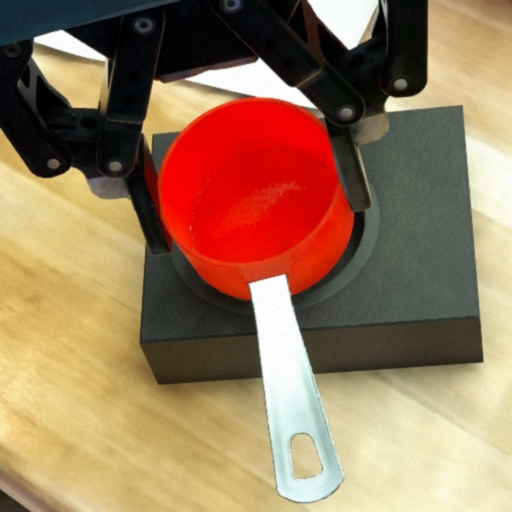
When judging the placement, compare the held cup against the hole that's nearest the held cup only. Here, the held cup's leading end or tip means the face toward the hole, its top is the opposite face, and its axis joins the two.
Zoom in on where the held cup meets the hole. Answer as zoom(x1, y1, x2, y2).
zoom(110, 80, 410, 380)
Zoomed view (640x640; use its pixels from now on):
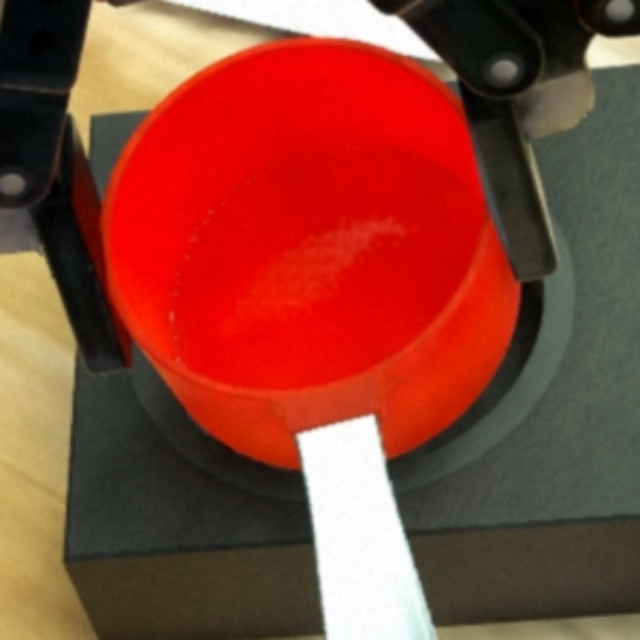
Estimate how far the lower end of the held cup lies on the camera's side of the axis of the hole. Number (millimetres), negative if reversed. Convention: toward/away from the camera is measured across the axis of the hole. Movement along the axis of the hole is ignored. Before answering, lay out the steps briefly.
Leading end at [338, 303], hole at [347, 306]
Gap along the axis ≈ 11.0 mm
Pushed straight in, it lands at [349, 341]
Its miss has a component of 34.0 px toward the camera
Scale that way ≈ 4.94 px/mm
Offset = 34.0 / 4.94 = 6.9 mm
=> 6.9
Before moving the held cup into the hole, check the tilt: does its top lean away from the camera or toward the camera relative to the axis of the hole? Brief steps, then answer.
If it were straight, the held cup would be seen about 36° from end-on
It's seen about 28° from end-on
Its top leans 36 - 28 = 8° toward the camera, so its leading end points away from the camera
=> Toward
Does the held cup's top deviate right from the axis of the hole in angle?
No
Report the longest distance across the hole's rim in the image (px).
394
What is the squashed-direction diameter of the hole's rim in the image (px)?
320
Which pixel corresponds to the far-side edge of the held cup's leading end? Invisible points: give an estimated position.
[294, 151]
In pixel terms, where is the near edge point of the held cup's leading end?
[385, 464]
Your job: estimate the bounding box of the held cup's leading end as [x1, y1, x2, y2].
[161, 140, 519, 473]
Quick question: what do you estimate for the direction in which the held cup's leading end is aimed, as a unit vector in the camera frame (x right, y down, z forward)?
[0.22, 0.40, 0.89]
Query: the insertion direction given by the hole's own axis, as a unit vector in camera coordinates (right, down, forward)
[0.16, 0.54, 0.82]
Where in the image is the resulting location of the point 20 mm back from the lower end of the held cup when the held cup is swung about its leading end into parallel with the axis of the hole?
[319, 232]
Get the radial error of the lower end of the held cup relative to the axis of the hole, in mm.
7.0
